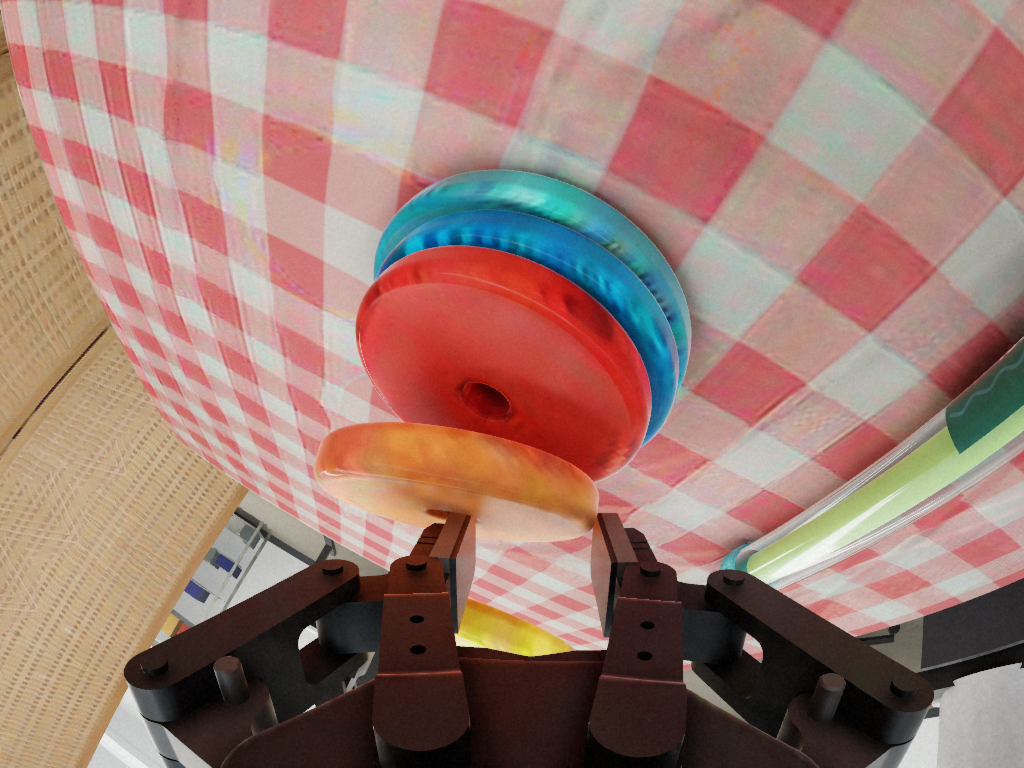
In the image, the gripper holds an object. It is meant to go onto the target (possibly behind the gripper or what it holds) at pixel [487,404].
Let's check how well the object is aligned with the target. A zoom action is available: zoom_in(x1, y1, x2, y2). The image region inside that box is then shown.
zoom_in(130, 150, 720, 740)
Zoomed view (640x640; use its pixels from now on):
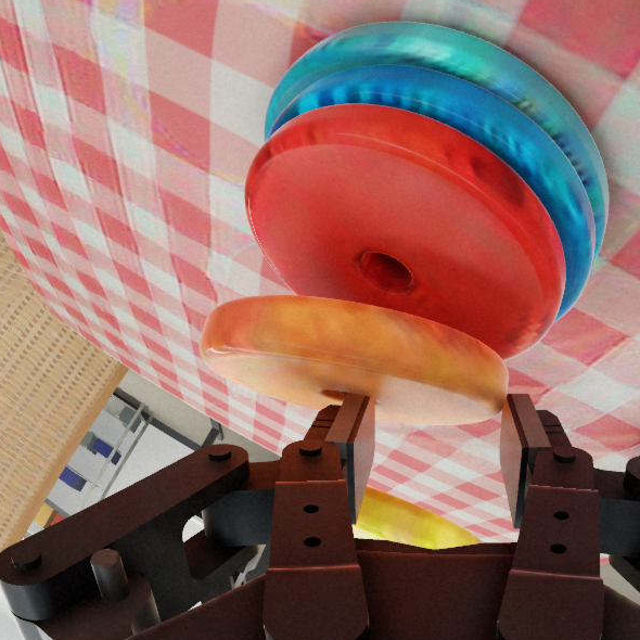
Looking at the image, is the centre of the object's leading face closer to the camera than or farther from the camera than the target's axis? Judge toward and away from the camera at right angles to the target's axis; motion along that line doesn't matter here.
Farther
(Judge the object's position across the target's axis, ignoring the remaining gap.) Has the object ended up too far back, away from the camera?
Yes
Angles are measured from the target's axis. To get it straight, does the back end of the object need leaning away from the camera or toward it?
Toward the camera
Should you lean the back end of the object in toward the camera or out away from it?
toward
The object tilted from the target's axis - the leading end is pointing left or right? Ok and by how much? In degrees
16° left
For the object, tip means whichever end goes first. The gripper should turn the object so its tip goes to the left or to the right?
So the tip goes to the right.
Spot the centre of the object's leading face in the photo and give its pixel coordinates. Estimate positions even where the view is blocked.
(357, 348)
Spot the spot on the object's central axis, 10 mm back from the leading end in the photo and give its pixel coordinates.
(351, 381)
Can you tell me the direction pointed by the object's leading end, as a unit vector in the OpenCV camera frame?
[0.14, -0.89, 0.42]
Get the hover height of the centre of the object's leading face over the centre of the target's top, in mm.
18
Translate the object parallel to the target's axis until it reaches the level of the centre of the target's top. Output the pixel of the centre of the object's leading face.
(382, 300)
